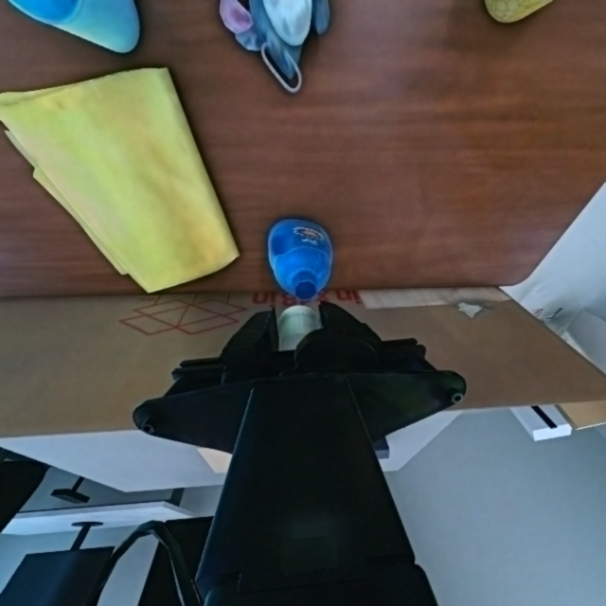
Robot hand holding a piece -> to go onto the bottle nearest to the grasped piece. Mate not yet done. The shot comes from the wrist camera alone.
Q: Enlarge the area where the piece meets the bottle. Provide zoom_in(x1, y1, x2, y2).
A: zoom_in(230, 240, 340, 350)
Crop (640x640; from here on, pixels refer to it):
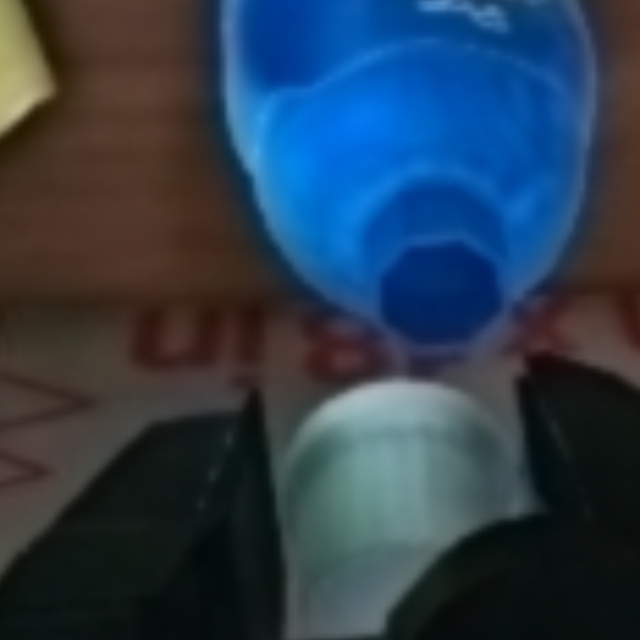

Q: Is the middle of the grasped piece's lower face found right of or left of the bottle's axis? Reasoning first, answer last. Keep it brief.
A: Leading end at [400, 472], bottle at [440, 295]
Gap along the axis ≈ 32.9 mm
Pushed straight on, it lands at [389, 307]
Its miss has a component of 52.1 px left
Scale that way ≈ 7.43 px/mm
Offset = 52.1 / 7.43 = 7.0 mm
So: Left

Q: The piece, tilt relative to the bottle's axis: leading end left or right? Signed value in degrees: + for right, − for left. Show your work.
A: Leading end at [400, 472]
10 mm back along its center line: [404, 530]
If it were straight, that would be at [404, 536]
The difference has a component of 0.7 px right
At about 9.54 px/mm, that's 0.7 / 9.54 = 0.1 mm
Its rear end leans asin(0.1 / 10) = 1° that way, so its leading end points left
So: -1

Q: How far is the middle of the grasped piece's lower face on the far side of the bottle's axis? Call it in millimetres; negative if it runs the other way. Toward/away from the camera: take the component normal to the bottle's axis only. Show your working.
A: Leading end at [400, 472], bottle at [440, 295]
Gap along the axis ≈ 32.9 mm
Pushed straight on, it lands at [389, 307]
Its miss has a component of 7.1 px away from the camera
Scale that way ≈ 6.09 px/mm
Offset = 7.1 / 6.09 = 1.2 mm
So: 1.2

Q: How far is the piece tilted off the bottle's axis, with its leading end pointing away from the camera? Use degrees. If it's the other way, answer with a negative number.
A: 5
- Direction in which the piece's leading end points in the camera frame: [-0.06, -0.53, 0.84]
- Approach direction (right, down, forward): [-0.06, -0.61, 0.79]
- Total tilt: 5°
